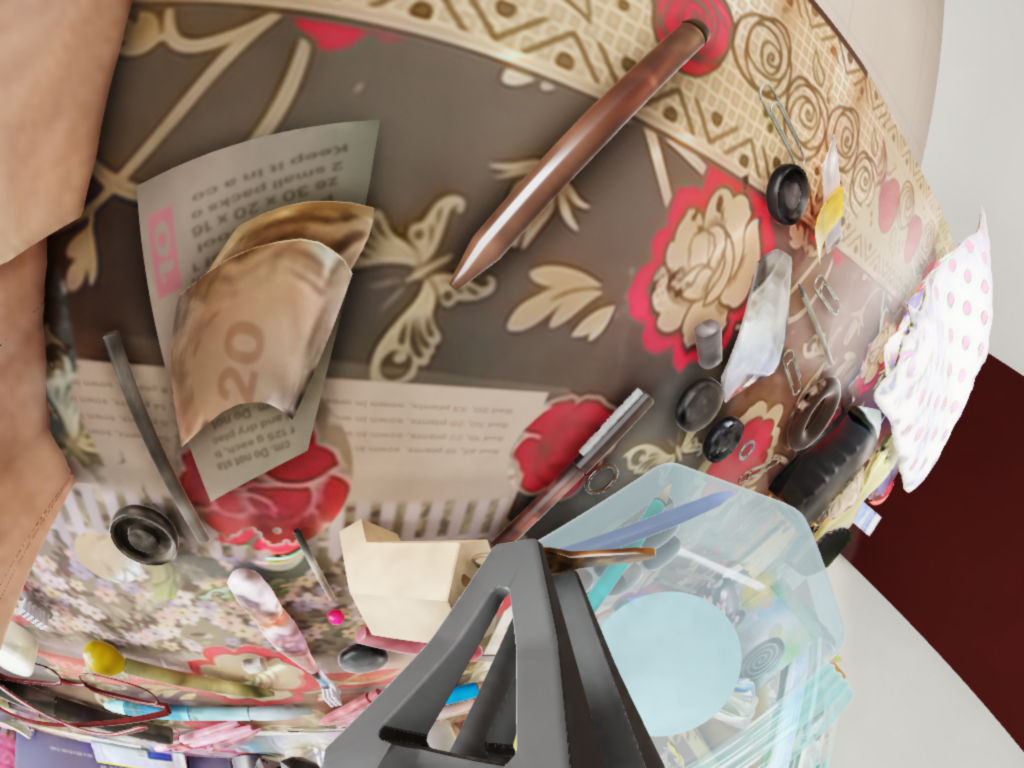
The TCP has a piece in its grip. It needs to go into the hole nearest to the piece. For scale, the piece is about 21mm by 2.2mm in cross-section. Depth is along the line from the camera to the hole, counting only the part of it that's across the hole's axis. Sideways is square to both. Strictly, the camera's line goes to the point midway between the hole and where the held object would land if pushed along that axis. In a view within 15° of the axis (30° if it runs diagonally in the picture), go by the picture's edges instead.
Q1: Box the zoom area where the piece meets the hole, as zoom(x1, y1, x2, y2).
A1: zoom(400, 340, 750, 690)
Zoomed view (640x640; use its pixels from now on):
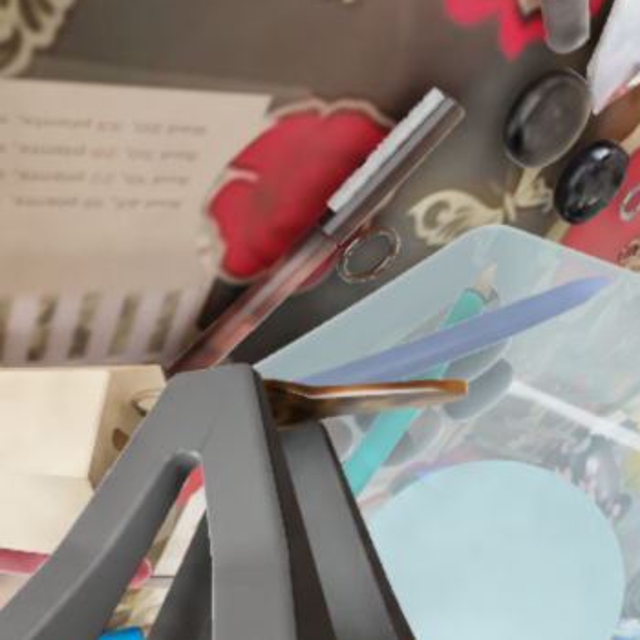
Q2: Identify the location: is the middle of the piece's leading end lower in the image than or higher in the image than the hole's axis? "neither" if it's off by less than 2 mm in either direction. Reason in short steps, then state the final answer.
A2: Leading end at [135, 409], hole at [142, 459]
Gap along the axis ≈ 0.3 mm
Pushed straight in, it lands at [133, 409]
Its miss has a component of 49.8 px up in the image
Scale that way ≈ 5.69 px/mm
Offset = 49.8 / 5.69 = 8.8 mm
Answer: Higher
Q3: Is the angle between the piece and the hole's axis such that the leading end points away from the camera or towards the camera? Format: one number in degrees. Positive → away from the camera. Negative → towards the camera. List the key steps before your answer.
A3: If it were straight, the piece would be seen about 62° from end-on
It's seen about 62° from end-on
Its rear end leans 62 - 62 = 0°
Answer: 0
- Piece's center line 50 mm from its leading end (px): [433, 392]
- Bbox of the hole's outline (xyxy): [111, 429, 170, 485]
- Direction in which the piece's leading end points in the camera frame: [-0.92, 0.18, 0.35]
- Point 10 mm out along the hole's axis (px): [196, 460]
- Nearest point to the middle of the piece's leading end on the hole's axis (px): [144, 459]
